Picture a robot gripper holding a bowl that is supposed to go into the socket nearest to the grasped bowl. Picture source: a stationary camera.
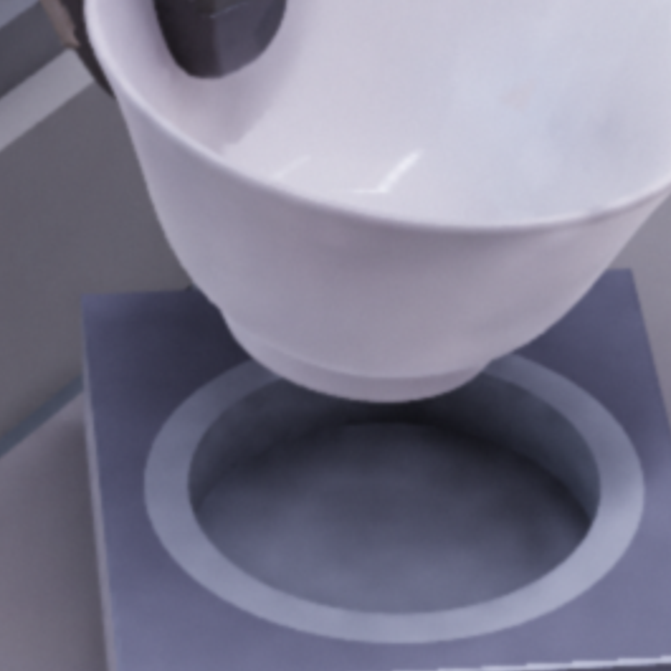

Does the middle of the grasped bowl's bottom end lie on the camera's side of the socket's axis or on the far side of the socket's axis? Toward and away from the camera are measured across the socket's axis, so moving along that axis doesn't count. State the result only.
far side

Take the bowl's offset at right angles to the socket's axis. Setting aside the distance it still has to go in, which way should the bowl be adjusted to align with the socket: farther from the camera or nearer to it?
Nearer

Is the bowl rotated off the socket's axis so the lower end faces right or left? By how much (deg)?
left, 7.7°

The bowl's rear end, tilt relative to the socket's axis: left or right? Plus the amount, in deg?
right, 7.7°

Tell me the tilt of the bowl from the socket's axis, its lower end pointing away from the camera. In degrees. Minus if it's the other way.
-0.2

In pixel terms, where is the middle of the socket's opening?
(394, 482)

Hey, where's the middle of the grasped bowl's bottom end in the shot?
(359, 316)

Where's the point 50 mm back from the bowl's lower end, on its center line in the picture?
(397, 110)

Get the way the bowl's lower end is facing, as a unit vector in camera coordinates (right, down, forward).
[-0.16, 0.79, 0.59]

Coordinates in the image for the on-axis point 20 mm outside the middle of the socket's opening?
(396, 403)

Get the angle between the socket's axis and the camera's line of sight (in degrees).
51.9°

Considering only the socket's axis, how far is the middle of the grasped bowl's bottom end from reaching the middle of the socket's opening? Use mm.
32.7 mm

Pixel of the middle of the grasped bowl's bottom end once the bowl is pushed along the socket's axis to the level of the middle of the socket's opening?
(357, 446)

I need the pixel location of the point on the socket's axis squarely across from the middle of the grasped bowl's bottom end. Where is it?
(397, 352)
